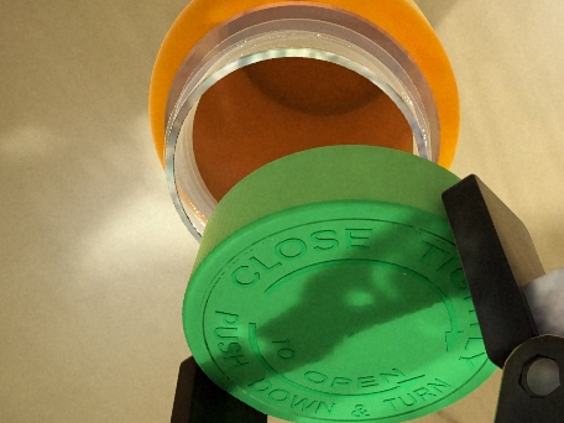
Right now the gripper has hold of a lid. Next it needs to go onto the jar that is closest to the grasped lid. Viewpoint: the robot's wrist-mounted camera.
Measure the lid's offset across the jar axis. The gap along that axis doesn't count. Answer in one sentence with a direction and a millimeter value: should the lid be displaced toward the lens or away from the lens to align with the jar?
It should be displaced 18.0 mm toward the lens.

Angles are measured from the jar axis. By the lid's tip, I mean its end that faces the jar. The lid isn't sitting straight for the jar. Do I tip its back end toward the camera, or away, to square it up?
Toward

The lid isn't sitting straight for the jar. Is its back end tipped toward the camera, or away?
Away

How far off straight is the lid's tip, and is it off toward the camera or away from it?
10°, toward the camera

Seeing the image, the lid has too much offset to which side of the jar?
The right

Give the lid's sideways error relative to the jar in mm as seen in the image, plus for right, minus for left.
+13.6 mm
